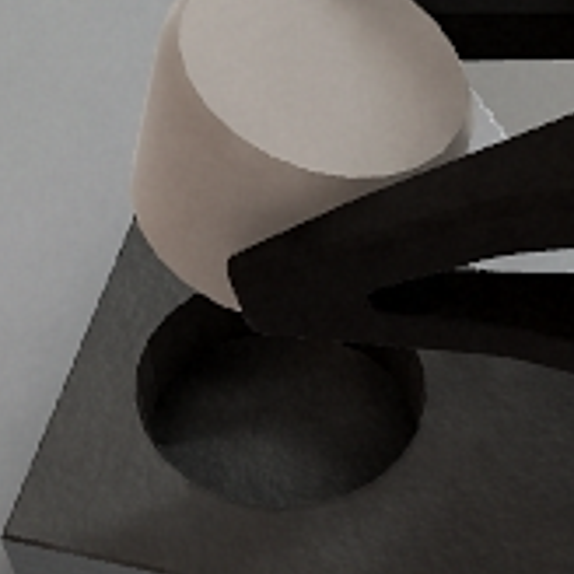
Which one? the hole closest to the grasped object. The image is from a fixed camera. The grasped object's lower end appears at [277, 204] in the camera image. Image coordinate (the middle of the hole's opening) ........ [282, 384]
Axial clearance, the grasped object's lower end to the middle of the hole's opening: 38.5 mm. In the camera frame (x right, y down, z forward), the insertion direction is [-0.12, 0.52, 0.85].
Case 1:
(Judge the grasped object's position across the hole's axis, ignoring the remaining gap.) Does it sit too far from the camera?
Yes.
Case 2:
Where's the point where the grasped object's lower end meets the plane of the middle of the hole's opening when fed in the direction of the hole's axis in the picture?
[283, 358]
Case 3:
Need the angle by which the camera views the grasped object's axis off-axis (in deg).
37
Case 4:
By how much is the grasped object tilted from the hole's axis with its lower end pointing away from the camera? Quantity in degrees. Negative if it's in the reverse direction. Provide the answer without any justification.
3
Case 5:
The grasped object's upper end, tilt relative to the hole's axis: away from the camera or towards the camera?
towards
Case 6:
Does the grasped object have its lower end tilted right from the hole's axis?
no
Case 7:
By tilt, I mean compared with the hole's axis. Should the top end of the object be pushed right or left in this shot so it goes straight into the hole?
Left.
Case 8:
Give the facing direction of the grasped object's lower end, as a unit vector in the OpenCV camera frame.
[-0.35, 0.47, 0.81]
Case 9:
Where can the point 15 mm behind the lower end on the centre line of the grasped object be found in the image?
[304, 135]
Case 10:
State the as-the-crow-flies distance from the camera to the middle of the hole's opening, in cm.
23.0 cm
